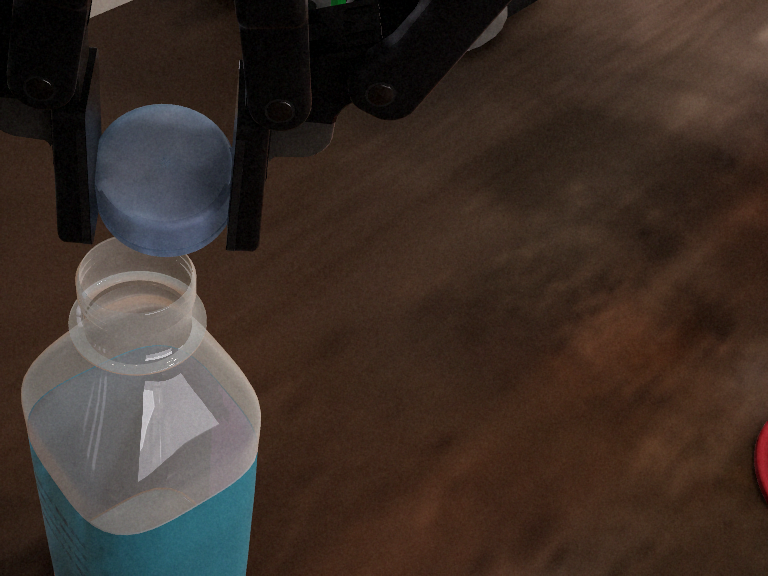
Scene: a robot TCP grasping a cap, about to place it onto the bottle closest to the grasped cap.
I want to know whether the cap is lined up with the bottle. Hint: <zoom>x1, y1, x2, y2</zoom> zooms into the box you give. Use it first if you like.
<zoom>0, 100, 350, 450</zoom>
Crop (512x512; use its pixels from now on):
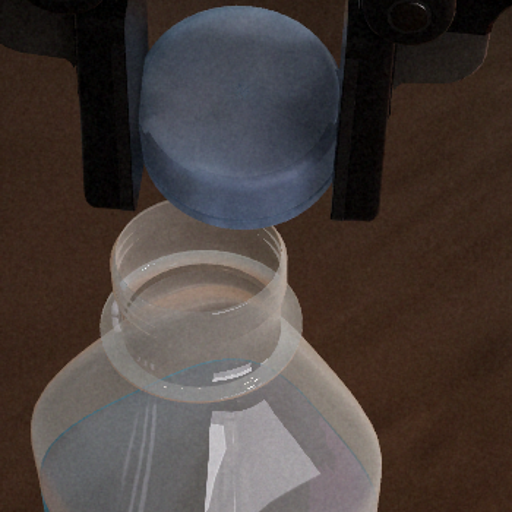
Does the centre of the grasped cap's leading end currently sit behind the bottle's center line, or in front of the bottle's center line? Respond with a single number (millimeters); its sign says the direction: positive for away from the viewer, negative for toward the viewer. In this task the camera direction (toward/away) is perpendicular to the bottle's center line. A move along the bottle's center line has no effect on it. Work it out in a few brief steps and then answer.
Bottom at (243,139), bottle at (199,254)
Gap along the axis ≈ 13.6 mm
Pushed straight on, it lands at (244,201)
Its miss has a component of 51.7 px away from the viewer
Scale that way ≈ 4.49 px/mm
Offset = 51.7 / 4.49 = 11.5 mm
Answer: 11.5
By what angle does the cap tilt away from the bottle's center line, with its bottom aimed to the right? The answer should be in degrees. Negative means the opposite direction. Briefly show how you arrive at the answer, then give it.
Bottom at (243,139)
10 mm back along its center line: (241,110)
If it were straight, that would be at (242,89)
The difference has a component of 1.5 px to the left
At about 6.81 px/mm, that's 1.5 / 6.81 = 0.2 mm
Its top leans asin(0.2 / 10) = 1° that way, so its bottom points to the right
Answer: 1
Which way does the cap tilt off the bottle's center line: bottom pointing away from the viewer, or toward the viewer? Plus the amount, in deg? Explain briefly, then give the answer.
Bottom at (243,139)
10 mm back along its center line: (241,110)
If it were straight, that would be at (242,89)
The difference has a component of 16.7 px toward the viewer
At about 4.39 px/mm, that's 16.7 / 4.39 = 3.8 mm
Its top leans asin(3.8 / 10) = 22° that way, so its bottom points away from the viewer
Answer: 22° away
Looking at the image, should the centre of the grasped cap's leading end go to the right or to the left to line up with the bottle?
Left
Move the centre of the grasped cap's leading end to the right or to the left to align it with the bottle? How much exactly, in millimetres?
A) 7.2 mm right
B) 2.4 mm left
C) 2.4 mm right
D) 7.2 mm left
D
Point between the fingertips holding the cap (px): (239,172)
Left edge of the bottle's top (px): (109,256)
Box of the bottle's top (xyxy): [110, 194, 286, 318]
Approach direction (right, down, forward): [-0.14, 0.68, 0.72]
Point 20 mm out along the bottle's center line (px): (195,160)
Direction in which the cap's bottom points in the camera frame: [-0.17, 0.35, 0.92]
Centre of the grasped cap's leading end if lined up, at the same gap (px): (196,191)
